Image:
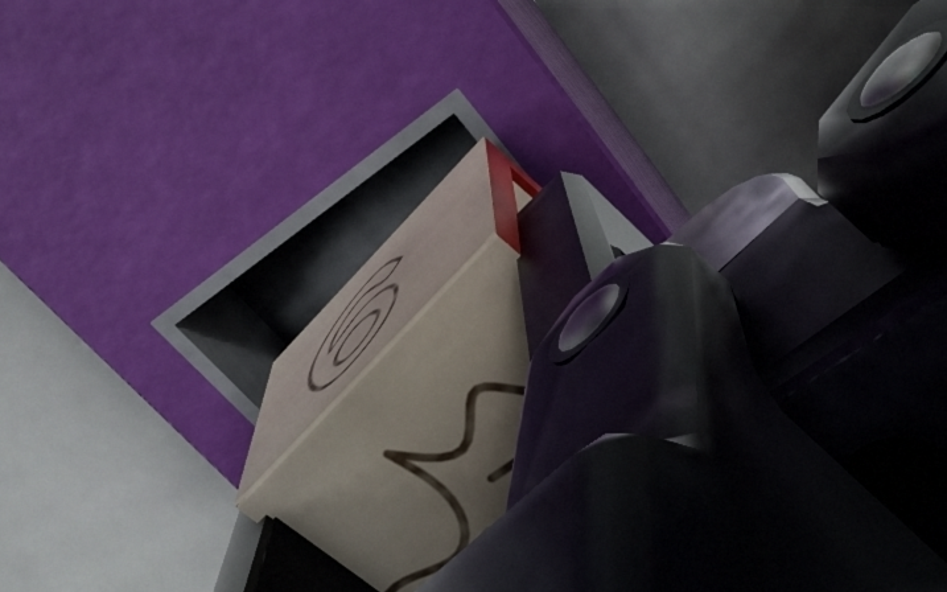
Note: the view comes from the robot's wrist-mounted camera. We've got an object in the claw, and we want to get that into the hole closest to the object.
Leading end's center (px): (488, 346)
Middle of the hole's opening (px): (421, 346)
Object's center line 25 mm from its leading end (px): (501, 459)
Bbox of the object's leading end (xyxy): [273, 132, 702, 534]
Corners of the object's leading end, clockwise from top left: (485, 132), (702, 332), (491, 534), (273, 360)
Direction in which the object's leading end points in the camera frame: [-0.05, -0.42, 0.91]
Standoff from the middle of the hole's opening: 5.0 mm
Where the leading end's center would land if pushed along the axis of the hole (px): (486, 324)
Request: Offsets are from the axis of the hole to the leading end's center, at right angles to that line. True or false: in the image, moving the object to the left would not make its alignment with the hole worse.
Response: True
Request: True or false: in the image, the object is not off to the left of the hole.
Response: True
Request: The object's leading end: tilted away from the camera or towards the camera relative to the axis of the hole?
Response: Away
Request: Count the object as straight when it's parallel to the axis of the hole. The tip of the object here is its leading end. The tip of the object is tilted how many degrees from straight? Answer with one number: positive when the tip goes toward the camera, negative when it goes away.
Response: -5.5°
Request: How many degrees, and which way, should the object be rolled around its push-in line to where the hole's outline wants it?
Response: 9.6° clockwise.
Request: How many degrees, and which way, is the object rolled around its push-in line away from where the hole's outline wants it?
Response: 9.6° counterclockwise.
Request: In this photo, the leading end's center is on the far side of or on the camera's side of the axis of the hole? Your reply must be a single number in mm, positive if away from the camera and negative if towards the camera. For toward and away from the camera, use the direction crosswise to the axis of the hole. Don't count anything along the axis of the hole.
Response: -2.2
